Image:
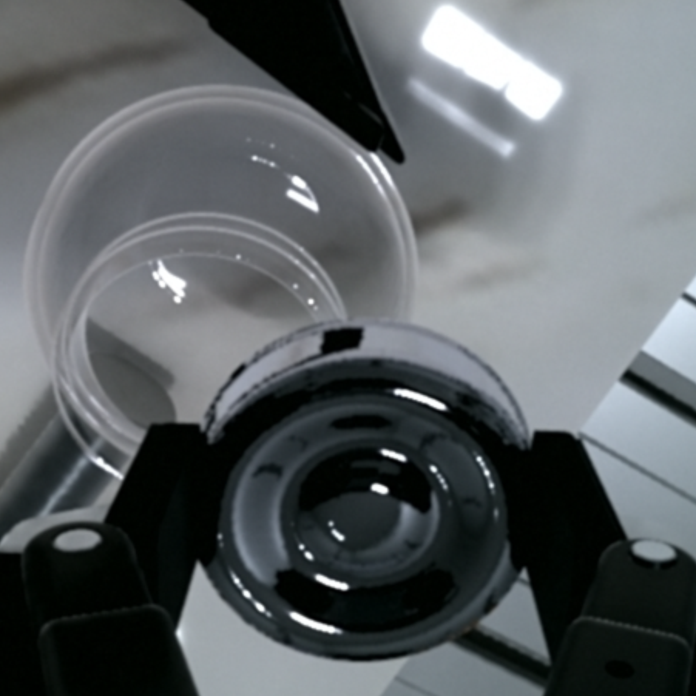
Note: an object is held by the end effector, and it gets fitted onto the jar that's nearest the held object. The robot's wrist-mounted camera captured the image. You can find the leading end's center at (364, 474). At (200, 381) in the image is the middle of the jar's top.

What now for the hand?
Shift the object 27 mm to the left and 7 mm toward the viewer. Then push it straight on.
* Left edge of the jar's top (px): (49, 367)
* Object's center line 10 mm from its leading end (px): (365, 507)
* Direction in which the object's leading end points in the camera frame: [-0.05, -0.36, 0.93]
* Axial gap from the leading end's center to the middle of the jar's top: 13 mm
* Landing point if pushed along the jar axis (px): (363, 434)
